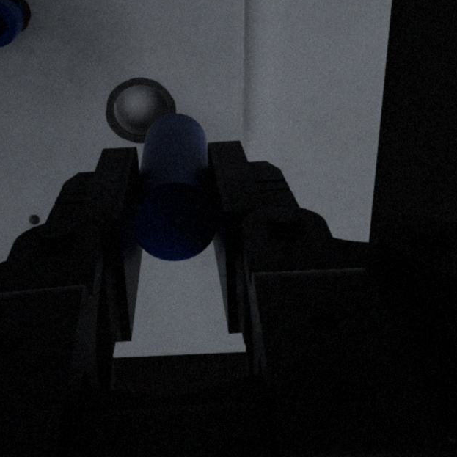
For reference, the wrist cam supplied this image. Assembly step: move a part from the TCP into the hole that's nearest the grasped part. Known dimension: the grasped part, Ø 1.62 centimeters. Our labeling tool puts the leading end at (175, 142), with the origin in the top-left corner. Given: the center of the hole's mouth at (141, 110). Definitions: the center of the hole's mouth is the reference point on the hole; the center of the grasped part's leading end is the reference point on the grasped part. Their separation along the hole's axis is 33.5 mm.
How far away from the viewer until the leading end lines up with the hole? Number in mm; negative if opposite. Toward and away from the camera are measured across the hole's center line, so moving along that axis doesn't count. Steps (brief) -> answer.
Leading end at (175, 142), hole at (141, 110)
Gap along the axis ≈ 33.5 mm
Pushed straight in, it lands at (175, 103)
Its miss has a component of 10.0 px toward the viewer
Scale that way ≈ 2.99 px/mm
Offset = 10.0 / 2.99 = 3.3 mm
Answer: 3.3
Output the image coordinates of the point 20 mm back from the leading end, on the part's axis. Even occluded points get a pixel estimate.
(175, 169)
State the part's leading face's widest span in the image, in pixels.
61
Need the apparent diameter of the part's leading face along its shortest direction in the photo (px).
58
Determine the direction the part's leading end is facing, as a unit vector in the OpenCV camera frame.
[-0.05, -0.28, 0.96]
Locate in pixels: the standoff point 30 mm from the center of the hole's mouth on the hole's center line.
(135, 146)
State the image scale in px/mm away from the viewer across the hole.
3.0
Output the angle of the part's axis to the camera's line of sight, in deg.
18
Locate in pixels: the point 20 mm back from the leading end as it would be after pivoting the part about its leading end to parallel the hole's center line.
(176, 174)
